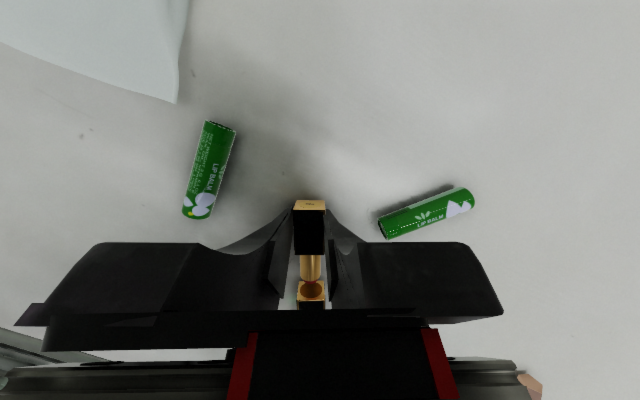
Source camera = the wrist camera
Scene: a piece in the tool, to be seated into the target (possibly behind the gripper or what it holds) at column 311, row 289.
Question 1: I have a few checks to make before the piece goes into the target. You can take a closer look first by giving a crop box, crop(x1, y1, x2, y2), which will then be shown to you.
crop(240, 200, 360, 320)
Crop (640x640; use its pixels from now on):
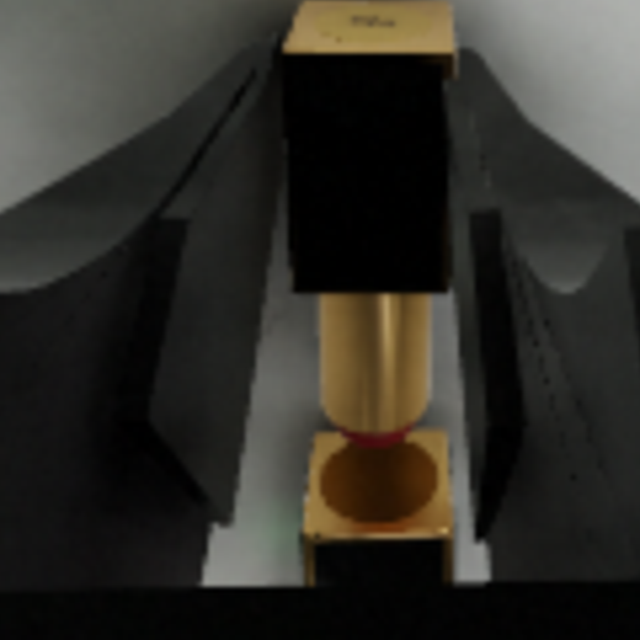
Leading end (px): (375, 422)
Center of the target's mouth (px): (379, 477)
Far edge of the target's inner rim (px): (377, 436)
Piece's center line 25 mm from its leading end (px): (374, 288)
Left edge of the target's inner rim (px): (318, 481)
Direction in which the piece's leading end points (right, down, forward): [-0.01, 0.95, 0.30]
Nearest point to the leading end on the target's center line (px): (377, 436)
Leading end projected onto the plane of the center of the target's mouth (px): (377, 463)
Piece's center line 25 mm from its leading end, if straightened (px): (370, 285)

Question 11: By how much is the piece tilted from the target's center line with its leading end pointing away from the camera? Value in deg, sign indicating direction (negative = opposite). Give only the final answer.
2

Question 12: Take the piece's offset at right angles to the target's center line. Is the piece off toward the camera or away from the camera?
away from the camera

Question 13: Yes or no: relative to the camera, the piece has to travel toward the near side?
Yes

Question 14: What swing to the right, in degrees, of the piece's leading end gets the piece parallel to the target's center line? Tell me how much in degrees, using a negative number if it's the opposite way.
1
